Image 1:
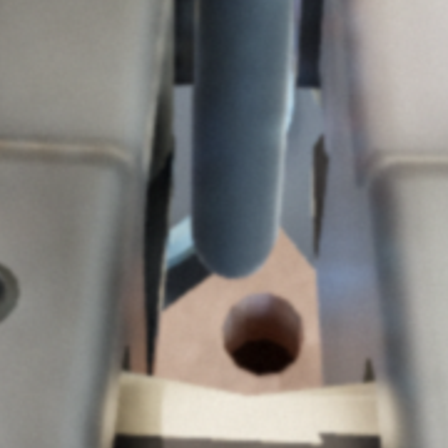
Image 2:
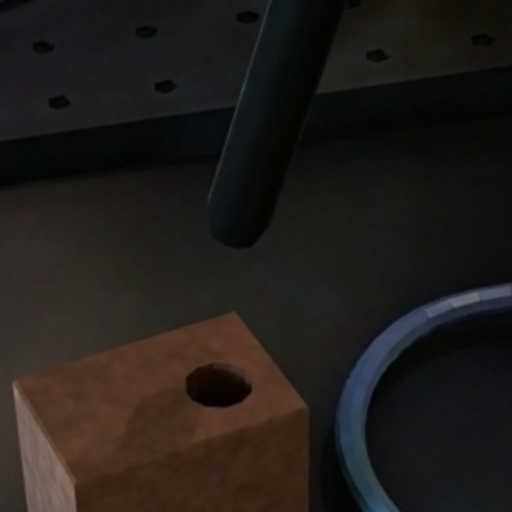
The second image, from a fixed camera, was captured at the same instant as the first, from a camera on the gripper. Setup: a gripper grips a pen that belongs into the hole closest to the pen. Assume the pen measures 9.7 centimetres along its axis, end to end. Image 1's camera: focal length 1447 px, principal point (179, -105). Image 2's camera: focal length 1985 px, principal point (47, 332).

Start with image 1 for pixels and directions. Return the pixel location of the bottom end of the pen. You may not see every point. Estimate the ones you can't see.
(233, 248)
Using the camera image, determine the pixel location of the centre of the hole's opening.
(263, 333)
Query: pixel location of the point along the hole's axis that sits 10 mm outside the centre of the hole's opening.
(264, 313)
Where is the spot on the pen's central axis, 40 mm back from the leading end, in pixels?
(241, 33)
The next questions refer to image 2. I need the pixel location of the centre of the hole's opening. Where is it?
(218, 384)
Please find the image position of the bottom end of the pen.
(233, 229)
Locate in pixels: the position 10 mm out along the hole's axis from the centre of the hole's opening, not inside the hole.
(217, 339)
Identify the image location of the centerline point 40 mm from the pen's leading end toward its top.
(298, 32)
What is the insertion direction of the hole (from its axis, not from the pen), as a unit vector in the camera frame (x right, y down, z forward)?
[0.08, 0.77, 0.63]
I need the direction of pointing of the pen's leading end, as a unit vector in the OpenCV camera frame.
[-0.17, 0.69, 0.70]
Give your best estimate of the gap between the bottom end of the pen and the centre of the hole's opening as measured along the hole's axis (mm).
30.2 mm
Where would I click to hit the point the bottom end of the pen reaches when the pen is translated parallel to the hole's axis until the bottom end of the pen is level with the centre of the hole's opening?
(237, 371)
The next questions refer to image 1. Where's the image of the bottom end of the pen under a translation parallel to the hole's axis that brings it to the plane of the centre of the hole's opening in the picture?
(234, 316)
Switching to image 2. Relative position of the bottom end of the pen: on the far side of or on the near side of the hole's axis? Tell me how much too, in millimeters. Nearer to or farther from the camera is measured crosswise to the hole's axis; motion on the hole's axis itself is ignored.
Far side, 3.4 mm
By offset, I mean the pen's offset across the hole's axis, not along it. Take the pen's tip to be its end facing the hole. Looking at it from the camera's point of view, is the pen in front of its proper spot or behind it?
behind
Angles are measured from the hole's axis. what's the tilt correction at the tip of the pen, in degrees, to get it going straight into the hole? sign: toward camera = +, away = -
+5.2°
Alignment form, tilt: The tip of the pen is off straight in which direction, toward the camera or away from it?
The tip is off straight by 5.2° away from the camera.
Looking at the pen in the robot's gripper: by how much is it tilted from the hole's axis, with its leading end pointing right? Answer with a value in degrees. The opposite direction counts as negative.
-14.8
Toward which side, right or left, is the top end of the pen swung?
right
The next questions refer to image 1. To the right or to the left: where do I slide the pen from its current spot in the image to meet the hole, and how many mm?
To the right, 4.1 mm
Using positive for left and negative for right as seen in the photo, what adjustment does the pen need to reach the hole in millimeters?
-4.1 mm
